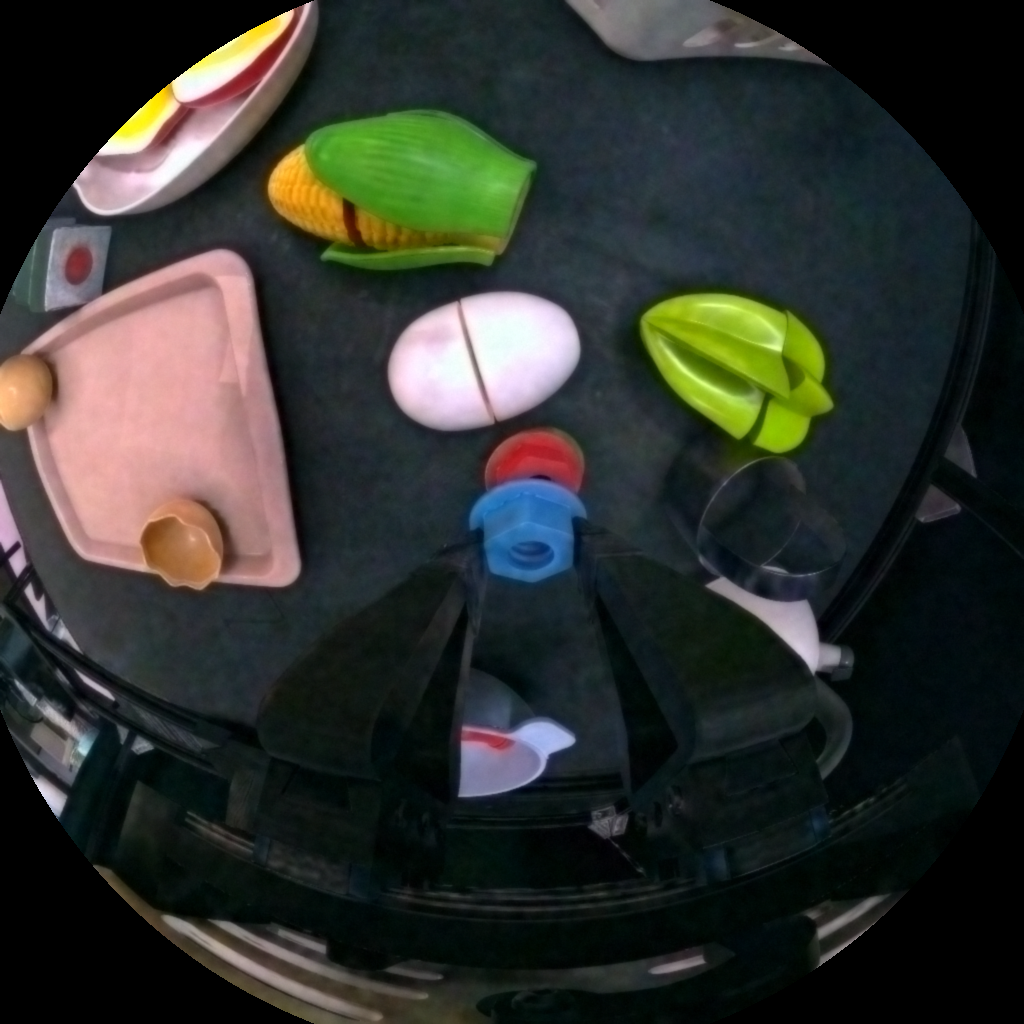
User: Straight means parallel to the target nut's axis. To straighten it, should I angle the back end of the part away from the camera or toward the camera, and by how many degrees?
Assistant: Toward the camera, 14 degrees
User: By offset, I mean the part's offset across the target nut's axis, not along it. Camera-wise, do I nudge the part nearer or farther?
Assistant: nearer
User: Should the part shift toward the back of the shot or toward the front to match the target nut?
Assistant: Toward the front
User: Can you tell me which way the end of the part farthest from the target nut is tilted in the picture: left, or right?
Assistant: Left
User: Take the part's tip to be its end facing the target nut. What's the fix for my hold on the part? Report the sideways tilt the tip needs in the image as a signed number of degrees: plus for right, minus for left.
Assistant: -6°
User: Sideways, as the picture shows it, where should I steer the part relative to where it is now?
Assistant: Further right
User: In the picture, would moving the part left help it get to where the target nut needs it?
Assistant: No
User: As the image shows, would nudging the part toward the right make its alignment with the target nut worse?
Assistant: No
